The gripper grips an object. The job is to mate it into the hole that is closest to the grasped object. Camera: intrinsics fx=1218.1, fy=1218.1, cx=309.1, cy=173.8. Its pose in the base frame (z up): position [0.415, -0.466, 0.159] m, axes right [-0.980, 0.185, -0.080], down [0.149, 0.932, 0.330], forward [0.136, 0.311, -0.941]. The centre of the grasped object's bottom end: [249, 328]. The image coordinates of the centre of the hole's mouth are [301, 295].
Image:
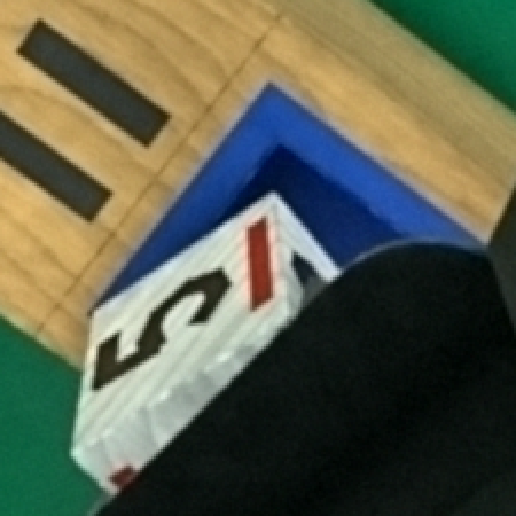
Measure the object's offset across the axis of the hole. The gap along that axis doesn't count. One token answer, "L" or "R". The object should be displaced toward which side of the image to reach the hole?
R

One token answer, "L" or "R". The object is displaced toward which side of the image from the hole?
L
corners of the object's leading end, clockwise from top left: [91, 311], [274, 190], [401, 344], [227, 452]

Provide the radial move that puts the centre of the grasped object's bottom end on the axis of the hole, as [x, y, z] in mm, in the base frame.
[-7.0, -1.3, 0.0]

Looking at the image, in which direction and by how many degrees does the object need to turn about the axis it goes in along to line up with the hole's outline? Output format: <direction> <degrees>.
counterclockwise 17.9

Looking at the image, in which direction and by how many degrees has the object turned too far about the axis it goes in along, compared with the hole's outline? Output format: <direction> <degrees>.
clockwise 17.9
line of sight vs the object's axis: 33.0°

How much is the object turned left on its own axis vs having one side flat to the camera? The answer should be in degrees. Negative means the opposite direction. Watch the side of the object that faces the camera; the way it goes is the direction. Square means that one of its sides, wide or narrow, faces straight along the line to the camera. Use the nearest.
33.9
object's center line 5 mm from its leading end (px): [250, 349]

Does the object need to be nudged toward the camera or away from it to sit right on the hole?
Toward it

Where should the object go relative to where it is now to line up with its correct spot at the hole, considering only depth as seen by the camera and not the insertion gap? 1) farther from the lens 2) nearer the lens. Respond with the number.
2
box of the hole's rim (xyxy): [142, 139, 466, 437]

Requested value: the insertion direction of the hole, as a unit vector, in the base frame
[0.00, 0.00, -1.00]
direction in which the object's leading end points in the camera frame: [-0.07, -0.44, 0.90]
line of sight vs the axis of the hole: 25.5°

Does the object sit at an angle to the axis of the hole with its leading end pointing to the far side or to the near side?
near side
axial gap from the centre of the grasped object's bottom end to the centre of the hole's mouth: 5.7 mm

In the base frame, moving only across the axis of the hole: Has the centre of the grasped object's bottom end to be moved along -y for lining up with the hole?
yes

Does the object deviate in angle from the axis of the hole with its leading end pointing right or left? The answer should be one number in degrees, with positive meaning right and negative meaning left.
-10.0

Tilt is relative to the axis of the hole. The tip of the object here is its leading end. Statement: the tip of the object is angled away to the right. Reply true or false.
false
